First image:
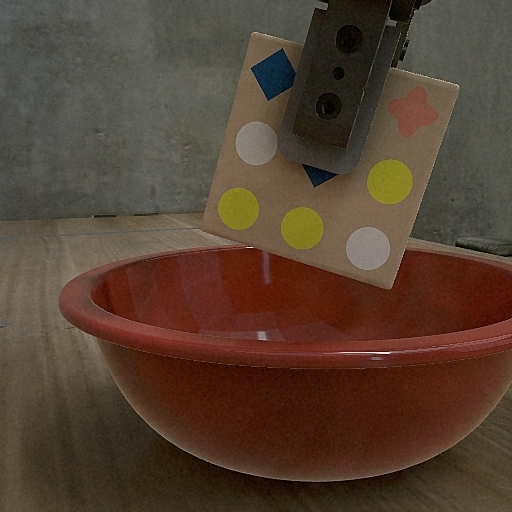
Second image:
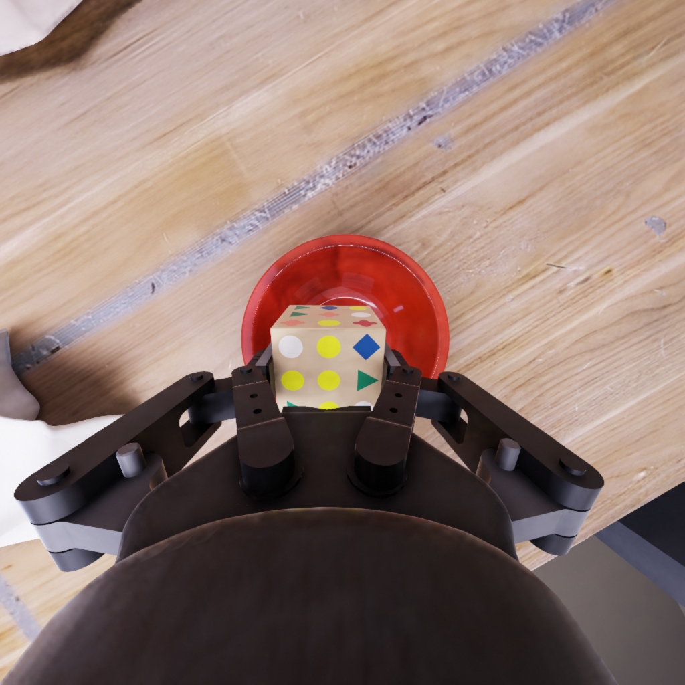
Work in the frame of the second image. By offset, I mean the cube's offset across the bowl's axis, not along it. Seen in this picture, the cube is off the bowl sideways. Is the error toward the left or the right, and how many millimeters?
Toward the left, 13 mm
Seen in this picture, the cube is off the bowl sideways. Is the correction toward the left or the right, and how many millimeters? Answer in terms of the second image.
Toward the right, 13 mm
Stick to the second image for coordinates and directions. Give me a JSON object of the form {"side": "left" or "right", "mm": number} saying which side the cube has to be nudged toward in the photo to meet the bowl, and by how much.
{"side": "right", "mm": 13}
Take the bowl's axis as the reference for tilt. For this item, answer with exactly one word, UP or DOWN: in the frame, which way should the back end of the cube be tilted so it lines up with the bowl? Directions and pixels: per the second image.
UP
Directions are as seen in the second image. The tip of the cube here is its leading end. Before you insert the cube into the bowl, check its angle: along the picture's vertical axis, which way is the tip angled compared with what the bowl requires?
Up
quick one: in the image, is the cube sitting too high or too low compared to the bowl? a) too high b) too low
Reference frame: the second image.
b
